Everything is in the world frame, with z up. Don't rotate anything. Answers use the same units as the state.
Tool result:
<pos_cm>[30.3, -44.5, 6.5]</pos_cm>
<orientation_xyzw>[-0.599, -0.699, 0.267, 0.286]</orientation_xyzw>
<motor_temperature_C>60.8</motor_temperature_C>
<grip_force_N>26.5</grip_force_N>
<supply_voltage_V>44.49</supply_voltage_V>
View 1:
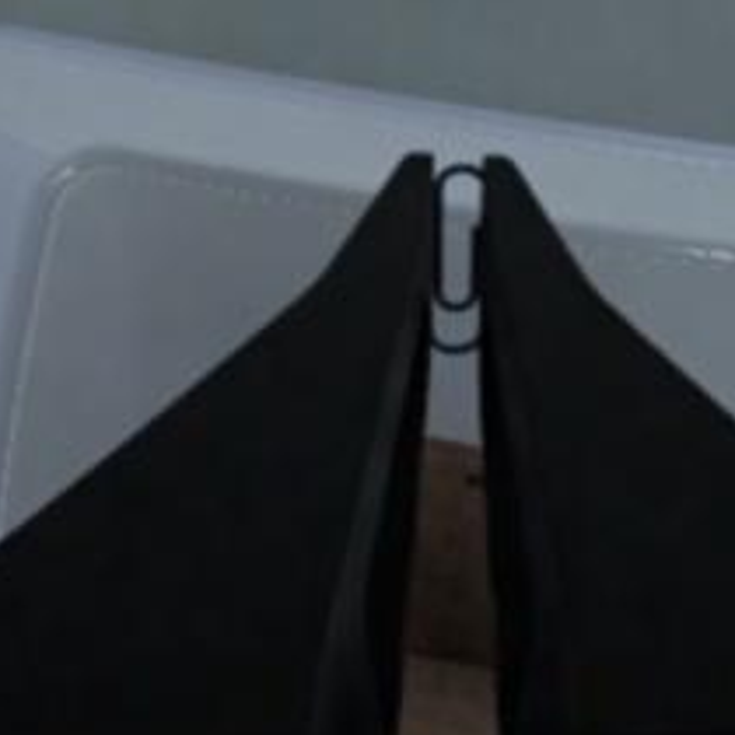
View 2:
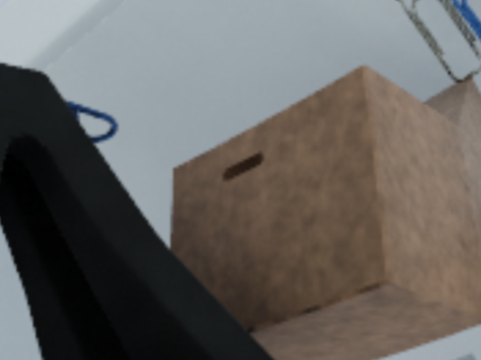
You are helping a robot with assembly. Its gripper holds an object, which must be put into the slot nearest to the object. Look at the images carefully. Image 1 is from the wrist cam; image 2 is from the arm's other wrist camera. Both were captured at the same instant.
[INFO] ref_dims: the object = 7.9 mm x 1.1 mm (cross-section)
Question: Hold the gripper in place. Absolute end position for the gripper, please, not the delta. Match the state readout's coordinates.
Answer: [30.3, -44.5, 6.5]
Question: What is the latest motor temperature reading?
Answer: 60.8 C
